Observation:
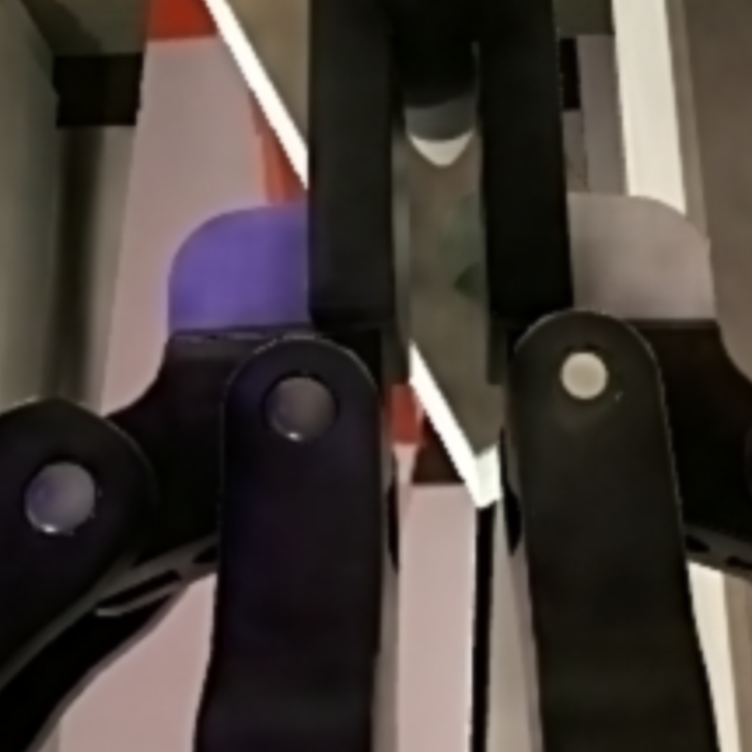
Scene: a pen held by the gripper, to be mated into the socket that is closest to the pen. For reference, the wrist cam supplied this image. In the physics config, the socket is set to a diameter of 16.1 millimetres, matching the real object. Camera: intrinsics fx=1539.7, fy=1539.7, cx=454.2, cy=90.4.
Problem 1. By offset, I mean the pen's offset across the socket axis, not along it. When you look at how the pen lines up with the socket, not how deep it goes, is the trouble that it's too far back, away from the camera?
Yes
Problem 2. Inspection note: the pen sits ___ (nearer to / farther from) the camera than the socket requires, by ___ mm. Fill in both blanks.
Farther from, 4.5 mm
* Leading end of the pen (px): (442, 150)
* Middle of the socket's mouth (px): (499, 245)
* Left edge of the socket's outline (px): (436, 249)
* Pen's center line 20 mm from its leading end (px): (436, 85)
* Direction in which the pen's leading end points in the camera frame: [0.02, 0.38, 0.93]
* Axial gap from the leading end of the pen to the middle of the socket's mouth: 25.0 mm
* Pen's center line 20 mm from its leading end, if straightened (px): (435, 85)
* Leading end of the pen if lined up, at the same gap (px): (498, 184)
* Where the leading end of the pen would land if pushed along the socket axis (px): (449, 215)
